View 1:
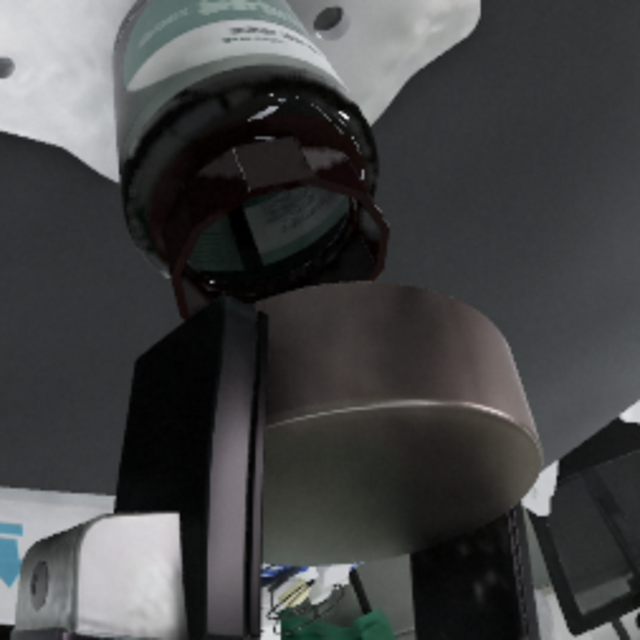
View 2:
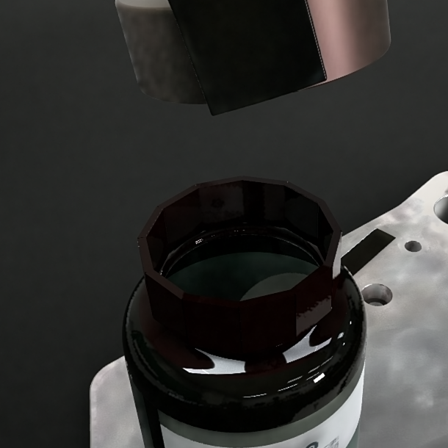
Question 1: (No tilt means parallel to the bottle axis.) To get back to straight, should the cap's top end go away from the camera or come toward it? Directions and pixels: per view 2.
Toward
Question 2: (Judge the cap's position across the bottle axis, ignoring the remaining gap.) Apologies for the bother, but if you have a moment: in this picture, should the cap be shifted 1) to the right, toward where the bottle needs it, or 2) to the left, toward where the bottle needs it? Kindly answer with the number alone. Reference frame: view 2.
2
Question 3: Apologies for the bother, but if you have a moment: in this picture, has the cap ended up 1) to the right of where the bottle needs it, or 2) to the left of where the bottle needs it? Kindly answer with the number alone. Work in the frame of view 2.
1
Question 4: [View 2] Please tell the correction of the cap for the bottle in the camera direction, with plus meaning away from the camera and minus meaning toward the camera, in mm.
-9 mm
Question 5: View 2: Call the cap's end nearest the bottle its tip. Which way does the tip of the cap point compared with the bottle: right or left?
Right
